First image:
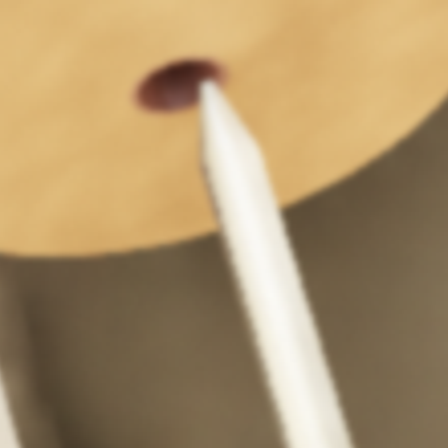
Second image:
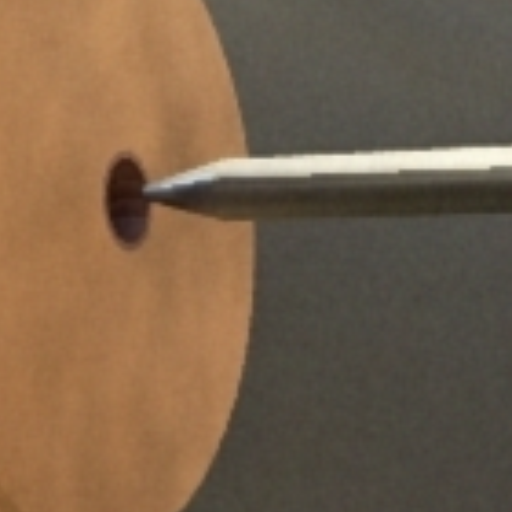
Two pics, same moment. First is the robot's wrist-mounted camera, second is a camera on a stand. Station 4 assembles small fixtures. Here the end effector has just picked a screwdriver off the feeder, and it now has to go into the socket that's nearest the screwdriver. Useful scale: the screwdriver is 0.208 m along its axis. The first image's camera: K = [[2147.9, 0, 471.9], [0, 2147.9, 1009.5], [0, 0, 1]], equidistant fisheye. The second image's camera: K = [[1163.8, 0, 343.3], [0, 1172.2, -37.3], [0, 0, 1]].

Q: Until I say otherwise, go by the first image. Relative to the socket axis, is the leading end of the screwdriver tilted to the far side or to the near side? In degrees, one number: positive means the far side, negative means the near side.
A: -4

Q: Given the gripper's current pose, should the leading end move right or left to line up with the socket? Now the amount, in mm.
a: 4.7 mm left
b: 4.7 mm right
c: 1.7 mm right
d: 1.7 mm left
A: d

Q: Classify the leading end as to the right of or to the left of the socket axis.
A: right
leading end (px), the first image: (206, 84)
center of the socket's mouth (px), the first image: (179, 85)
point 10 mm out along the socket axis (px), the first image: (218, 207)
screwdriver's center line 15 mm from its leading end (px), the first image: (265, 278)
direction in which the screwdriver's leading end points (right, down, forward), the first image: [-0.29, -0.96, 0.05]
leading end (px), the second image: (146, 193)
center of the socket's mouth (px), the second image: (128, 200)
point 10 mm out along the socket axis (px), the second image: (263, 184)
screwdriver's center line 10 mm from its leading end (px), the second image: (280, 188)
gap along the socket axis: 0.5 mm
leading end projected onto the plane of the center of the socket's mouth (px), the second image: (140, 194)
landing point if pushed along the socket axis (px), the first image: (205, 78)

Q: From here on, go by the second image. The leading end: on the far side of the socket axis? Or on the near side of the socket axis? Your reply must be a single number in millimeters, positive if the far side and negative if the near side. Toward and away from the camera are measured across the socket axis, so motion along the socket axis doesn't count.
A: 1.7

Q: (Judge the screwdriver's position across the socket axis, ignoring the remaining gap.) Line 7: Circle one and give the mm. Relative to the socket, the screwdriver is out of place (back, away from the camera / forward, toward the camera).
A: Back, away from the camera, 1.7 mm
